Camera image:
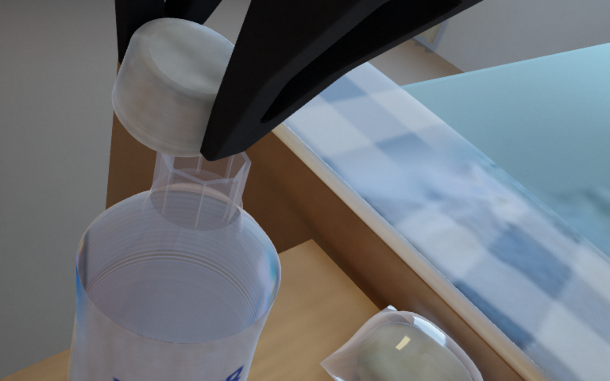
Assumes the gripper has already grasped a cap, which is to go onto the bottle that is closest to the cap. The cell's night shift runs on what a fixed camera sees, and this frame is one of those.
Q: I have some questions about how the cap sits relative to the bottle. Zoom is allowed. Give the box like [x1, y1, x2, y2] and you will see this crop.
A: [10, 0, 340, 330]
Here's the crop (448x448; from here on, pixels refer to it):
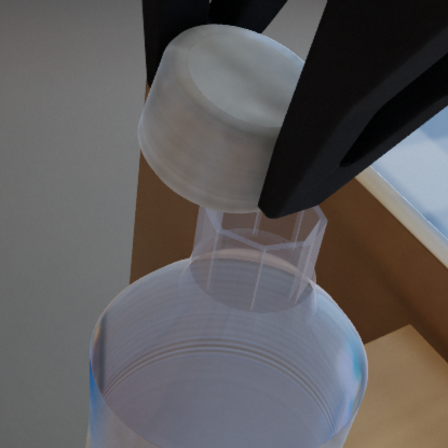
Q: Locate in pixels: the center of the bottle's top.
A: [265, 210]
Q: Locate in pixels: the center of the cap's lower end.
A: [218, 157]
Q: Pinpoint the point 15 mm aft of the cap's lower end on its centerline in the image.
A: [244, 98]
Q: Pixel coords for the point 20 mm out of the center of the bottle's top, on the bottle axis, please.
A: [284, 120]
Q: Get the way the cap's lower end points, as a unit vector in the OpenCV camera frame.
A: [-0.46, 0.57, 0.68]
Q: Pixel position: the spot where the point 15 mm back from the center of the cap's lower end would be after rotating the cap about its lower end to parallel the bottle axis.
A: [229, 84]
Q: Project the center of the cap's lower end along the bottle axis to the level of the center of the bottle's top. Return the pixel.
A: [212, 194]
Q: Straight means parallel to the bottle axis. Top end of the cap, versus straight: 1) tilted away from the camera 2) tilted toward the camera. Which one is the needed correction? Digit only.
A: 1
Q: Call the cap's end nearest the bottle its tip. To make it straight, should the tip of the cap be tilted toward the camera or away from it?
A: The tip should be tilted 10° toward the camera.
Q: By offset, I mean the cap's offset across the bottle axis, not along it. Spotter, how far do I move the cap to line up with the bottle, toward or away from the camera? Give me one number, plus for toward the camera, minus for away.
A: +1.8 mm
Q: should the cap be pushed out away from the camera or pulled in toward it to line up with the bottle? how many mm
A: pulled in toward the camera, 1.8 mm
